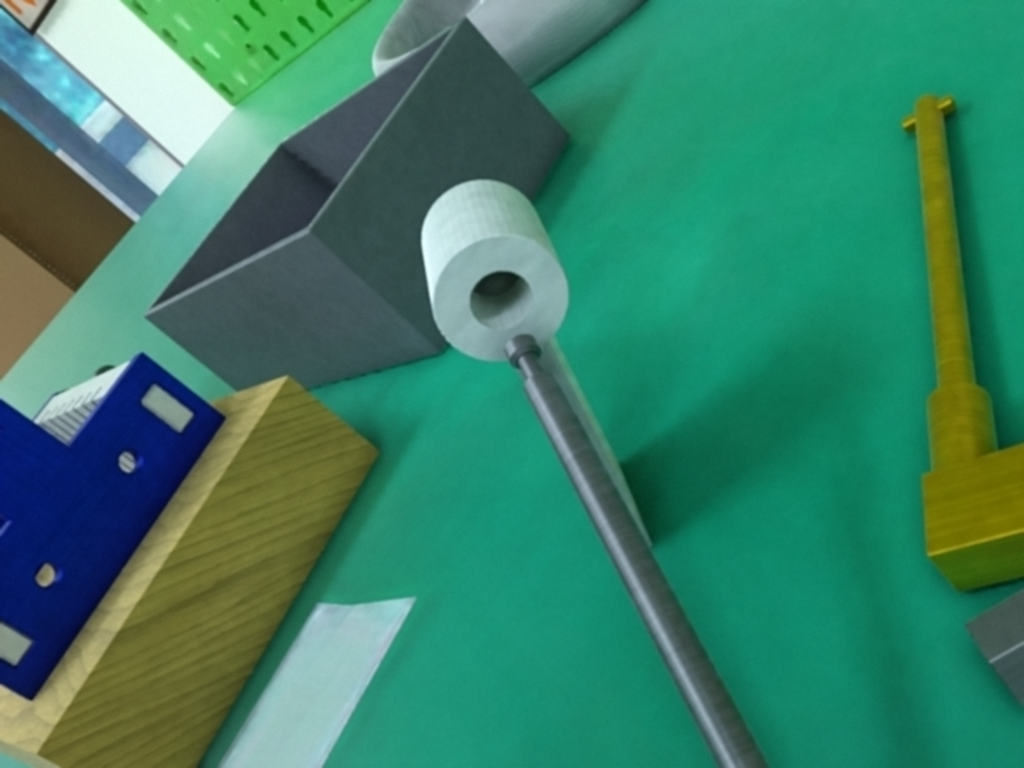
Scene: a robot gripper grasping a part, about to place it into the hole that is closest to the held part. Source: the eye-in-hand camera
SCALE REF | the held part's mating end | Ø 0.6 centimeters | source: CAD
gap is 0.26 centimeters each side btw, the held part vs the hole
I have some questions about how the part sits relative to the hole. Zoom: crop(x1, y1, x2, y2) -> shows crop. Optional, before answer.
crop(400, 210, 670, 480)
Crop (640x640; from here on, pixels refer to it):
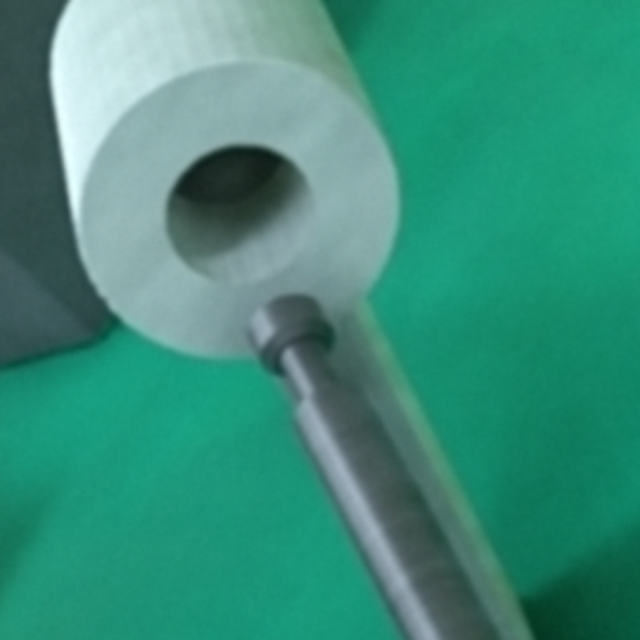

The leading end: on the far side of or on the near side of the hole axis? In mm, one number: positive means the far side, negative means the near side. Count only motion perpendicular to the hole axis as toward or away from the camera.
+7.4

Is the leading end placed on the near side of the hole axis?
no

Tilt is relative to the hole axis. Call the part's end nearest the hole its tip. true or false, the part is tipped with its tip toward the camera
true

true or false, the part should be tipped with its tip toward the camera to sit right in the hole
false

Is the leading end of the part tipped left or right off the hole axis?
left

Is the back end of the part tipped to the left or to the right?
right

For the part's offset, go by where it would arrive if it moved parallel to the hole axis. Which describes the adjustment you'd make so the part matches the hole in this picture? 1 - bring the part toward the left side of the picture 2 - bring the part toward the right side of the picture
1

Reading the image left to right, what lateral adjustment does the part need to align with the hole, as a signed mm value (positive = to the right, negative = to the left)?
-0.6 mm

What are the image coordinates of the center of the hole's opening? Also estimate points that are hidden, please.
(240, 214)

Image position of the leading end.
(281, 316)

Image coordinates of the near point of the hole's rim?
(219, 147)

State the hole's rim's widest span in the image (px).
152 px

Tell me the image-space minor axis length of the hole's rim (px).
138 px

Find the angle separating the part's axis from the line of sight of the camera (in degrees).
49°

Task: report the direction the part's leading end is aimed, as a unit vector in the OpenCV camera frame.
[-0.35, -0.70, 0.63]

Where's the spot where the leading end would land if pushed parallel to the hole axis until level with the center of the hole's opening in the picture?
(275, 297)

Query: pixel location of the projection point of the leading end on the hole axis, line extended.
(246, 232)

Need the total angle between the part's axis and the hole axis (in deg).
23°
